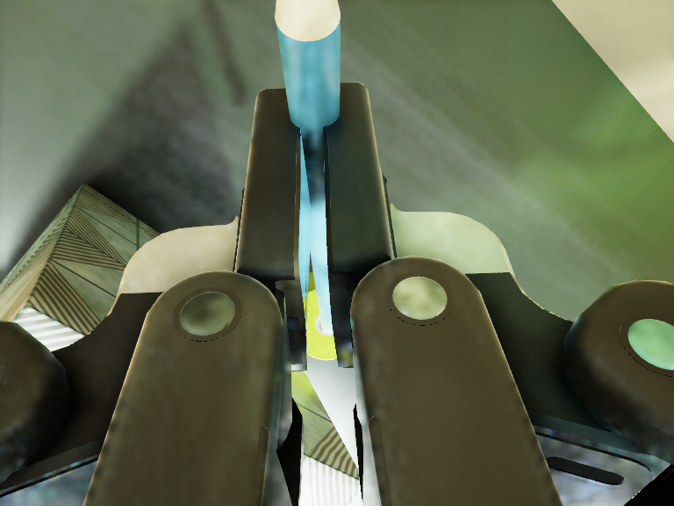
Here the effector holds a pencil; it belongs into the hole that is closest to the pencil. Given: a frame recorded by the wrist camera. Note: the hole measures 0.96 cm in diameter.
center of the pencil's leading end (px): (329, 326)
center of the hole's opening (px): (327, 323)
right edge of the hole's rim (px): (338, 323)
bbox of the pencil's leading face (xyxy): [321, 317, 338, 334]
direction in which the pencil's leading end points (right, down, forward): [0.00, 0.34, 0.94]
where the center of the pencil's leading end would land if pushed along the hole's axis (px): (322, 326)

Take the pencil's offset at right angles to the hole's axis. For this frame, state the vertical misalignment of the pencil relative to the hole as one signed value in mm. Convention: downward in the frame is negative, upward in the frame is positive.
-1.7 mm

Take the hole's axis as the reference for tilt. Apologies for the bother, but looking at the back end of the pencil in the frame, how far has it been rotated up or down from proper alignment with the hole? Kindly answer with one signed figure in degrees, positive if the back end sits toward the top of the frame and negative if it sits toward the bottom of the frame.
+11°

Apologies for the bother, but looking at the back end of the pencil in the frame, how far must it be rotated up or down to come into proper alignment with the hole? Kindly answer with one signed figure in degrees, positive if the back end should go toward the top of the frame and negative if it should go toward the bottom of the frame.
-11°

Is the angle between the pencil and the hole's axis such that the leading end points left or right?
right

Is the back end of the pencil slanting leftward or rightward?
It slants leftward.
